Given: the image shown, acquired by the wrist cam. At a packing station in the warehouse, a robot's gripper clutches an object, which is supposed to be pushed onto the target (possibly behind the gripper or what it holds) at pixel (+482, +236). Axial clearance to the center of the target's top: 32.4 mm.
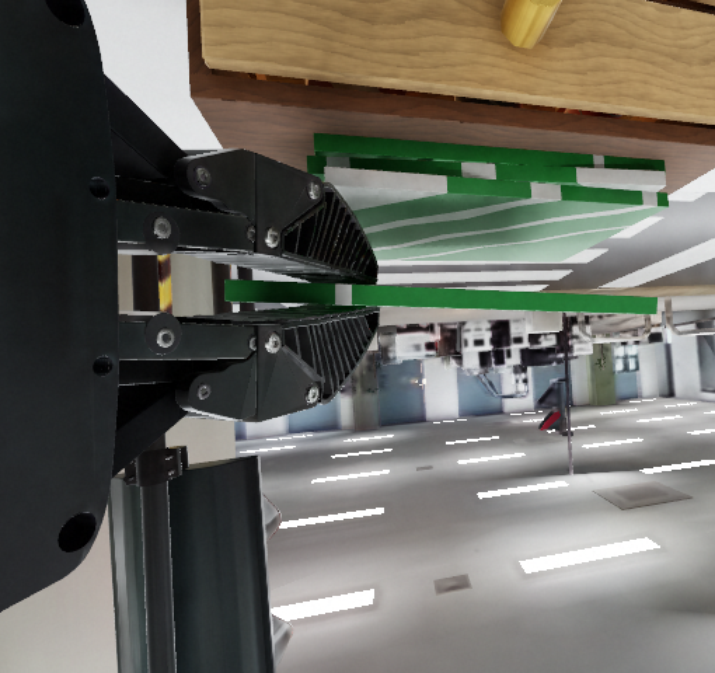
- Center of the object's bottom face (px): [450, 291]
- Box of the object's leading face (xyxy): [224, 278, 658, 298]
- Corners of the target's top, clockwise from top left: [324, 184], [670, 206], [561, 262], [328, 260]
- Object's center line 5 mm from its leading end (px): [450, 302]
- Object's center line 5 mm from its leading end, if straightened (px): [451, 302]
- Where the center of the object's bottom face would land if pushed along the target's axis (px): [446, 224]

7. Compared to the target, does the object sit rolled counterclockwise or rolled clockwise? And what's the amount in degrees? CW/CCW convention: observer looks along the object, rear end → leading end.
Counterclockwise, 8°

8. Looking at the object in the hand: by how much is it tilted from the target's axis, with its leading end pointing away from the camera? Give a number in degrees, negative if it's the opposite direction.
-7

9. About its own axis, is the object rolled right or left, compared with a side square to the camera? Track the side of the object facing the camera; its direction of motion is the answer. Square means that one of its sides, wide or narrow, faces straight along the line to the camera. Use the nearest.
Right

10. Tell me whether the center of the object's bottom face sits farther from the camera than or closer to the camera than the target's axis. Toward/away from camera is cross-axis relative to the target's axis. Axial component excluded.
Closer
